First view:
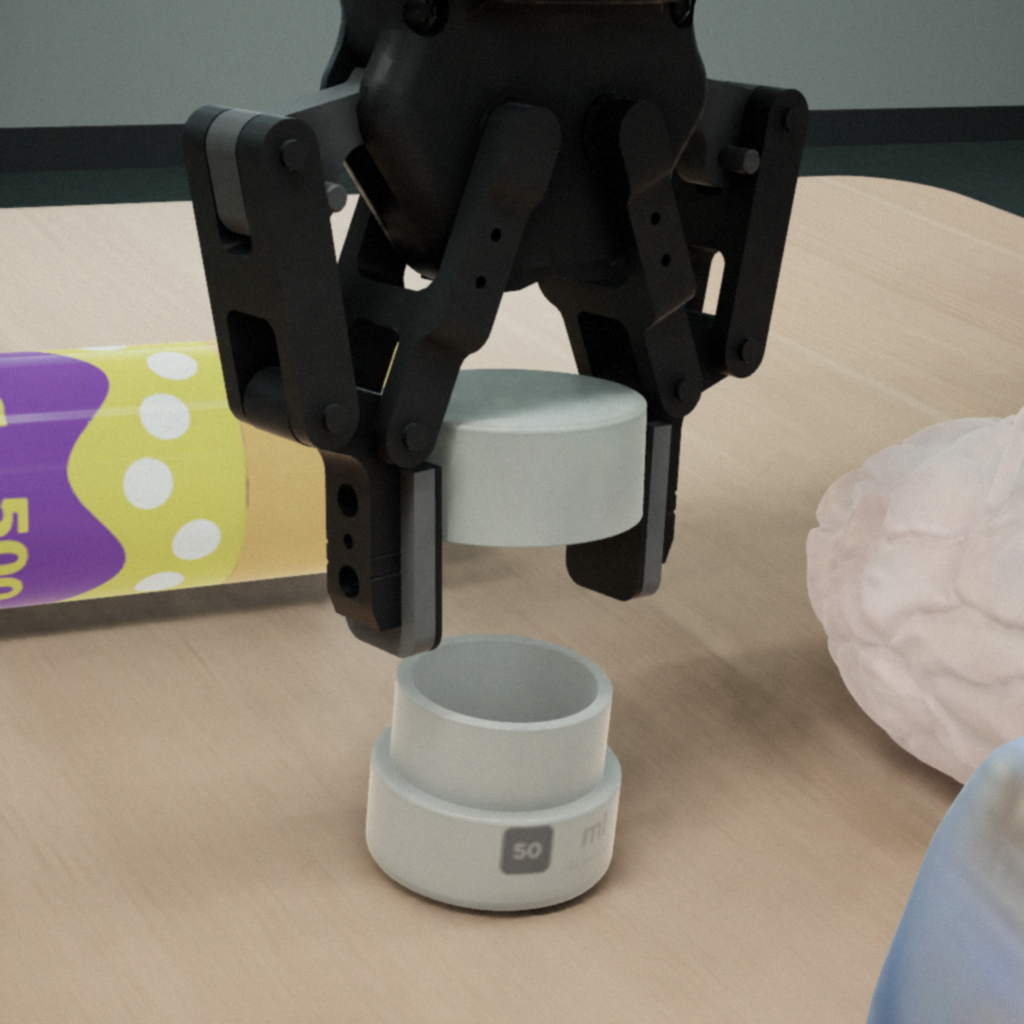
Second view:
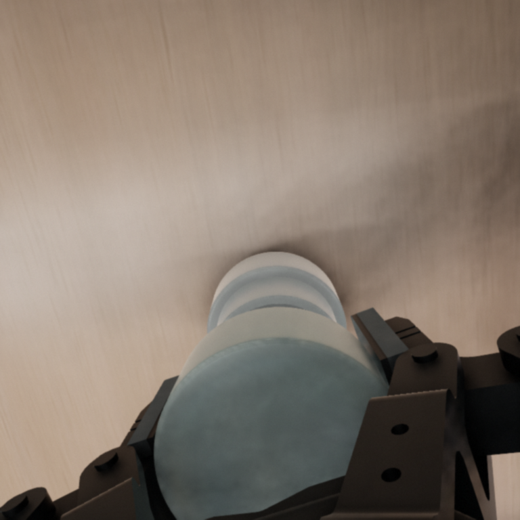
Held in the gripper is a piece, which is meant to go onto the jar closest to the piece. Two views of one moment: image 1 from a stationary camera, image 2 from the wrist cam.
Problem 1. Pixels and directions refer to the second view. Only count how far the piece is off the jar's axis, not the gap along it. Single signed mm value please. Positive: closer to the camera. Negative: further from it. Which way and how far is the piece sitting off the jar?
4.9
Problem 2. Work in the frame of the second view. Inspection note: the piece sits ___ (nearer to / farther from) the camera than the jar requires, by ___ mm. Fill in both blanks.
Nearer to, 4.9 mm
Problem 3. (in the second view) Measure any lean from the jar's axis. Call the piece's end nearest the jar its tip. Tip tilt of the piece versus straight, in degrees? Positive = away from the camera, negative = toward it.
+7°
